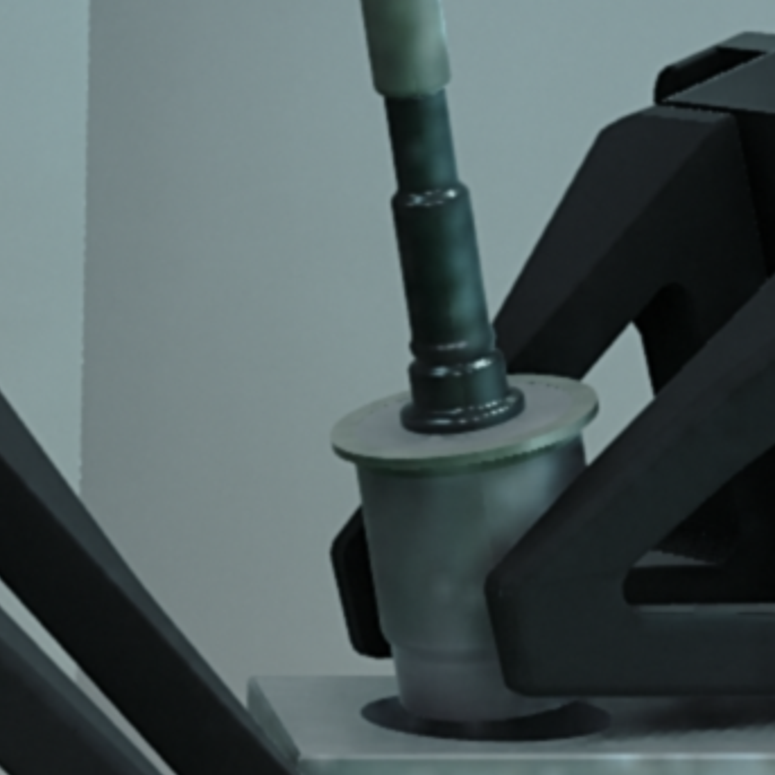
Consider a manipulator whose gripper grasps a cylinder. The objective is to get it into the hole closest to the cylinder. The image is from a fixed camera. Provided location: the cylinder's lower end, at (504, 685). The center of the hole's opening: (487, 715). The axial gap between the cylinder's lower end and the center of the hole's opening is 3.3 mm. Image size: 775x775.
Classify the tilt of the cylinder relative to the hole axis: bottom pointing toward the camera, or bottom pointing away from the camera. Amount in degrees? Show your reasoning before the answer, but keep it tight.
If it were straight, the cylinder would be seen about 79° from end-on
It's seen about 71° from end-on
Its rear end leans 79 - 71 = 8° toward the camera, so its bottom points away from the camera
Final answer: away, 8°

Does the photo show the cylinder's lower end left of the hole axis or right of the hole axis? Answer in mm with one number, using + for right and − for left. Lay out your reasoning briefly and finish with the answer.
Bottom at (504, 685), hole at (487, 715)
Gap along the axis ≈ 3.3 mm
Pushed straight in, it lands at (503, 713)
Its miss has a component of 16.6 px right
Scale that way ≈ 8.71 px/mm
Offset = 16.6 / 8.71 = 1.9 mm
Final answer: 1.9

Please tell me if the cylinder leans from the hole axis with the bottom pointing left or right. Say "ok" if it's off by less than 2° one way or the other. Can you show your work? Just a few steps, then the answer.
Bottom at (504, 685)
50 mm back along its center line: (441, 267)
If it were straight, that would be at (519, 252)
The difference has a component of 78.0 px left
At about 8.88 px/mm, that's 78.0 / 8.88 = 8.8 mm
Its rear end leans asin(8.8 / 50) = 10° that way, so its bottom points right
Final answer: right
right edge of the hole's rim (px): (614, 720)
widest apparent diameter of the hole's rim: 253 px
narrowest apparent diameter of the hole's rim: 51 px
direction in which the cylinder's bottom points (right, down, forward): [0.15, 0.94, 0.32]
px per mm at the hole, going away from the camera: 1.7
